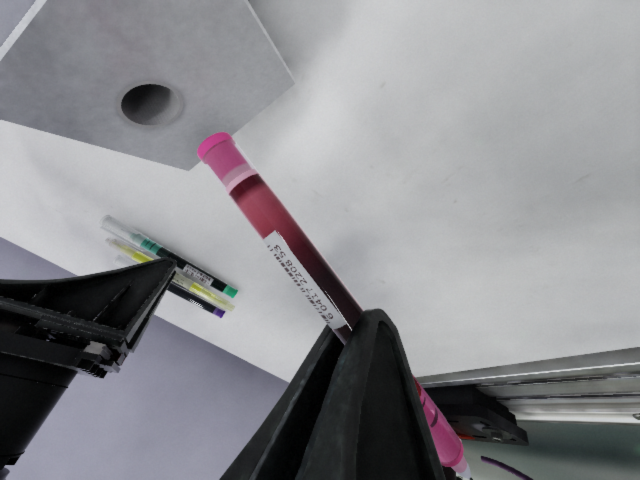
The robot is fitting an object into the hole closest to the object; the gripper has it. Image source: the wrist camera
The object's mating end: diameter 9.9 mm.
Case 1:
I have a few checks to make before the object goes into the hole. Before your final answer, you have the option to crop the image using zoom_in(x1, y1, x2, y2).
zoom_in(60, 30, 330, 300)
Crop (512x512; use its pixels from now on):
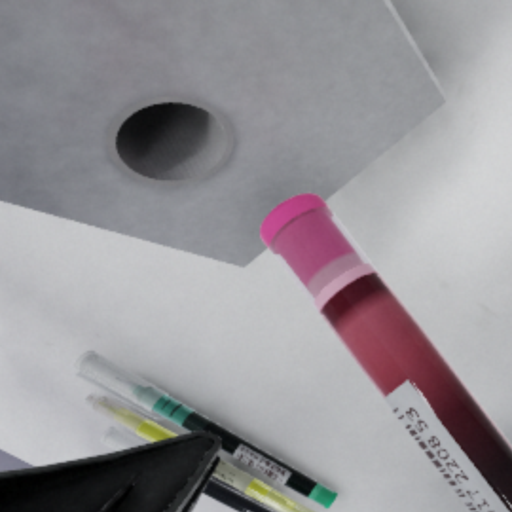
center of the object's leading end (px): (289, 215)
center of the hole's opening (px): (174, 144)
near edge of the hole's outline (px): (148, 106)
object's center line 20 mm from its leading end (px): (382, 336)
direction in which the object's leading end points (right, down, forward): [-0.60, -0.79, -0.11]
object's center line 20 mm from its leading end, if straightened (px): (363, 342)
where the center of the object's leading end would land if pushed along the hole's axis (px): (250, 147)

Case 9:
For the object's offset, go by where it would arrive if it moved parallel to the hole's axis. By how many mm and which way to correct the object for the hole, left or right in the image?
8 mm left

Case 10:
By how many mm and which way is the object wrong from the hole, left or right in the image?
8 mm right

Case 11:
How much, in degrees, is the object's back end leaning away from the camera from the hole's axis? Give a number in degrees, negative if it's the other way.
8

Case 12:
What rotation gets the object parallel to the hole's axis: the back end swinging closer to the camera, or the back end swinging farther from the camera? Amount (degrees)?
8° closer

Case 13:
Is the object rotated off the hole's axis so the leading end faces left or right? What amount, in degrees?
8° left

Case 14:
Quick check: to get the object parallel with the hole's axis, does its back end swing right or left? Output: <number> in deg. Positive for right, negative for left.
-8

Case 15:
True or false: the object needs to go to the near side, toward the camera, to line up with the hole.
True

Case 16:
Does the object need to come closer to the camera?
Yes.
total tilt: 12°
